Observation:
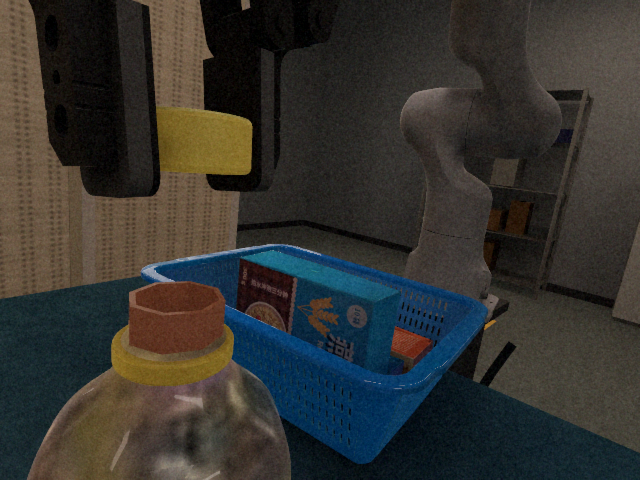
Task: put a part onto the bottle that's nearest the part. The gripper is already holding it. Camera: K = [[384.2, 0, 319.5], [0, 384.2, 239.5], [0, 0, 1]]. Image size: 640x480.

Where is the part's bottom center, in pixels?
(192,171)
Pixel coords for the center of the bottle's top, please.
(177,296)
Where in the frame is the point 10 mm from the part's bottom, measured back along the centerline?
(192,130)
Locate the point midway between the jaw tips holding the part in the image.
(187,165)
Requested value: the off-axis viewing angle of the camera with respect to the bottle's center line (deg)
68
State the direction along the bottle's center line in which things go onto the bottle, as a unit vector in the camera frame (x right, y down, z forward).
[-0.12, 0.97, 0.21]
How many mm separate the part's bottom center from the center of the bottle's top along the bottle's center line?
31.8 mm
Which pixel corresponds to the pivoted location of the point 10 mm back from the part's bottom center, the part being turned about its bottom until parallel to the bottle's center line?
(194,130)
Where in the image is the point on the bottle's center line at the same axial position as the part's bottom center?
(183,171)
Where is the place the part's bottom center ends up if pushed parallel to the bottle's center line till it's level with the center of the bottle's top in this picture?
(186,289)
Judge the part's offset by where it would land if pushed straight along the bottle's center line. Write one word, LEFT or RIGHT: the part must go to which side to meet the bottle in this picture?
LEFT
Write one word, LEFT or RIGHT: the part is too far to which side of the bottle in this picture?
RIGHT
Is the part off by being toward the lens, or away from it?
Away from the lens, 4.9 mm.
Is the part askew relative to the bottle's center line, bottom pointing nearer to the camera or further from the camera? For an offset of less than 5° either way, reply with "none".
none
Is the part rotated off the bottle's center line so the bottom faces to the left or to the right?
Right
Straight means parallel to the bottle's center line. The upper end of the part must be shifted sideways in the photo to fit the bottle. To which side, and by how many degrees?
Right, 2°
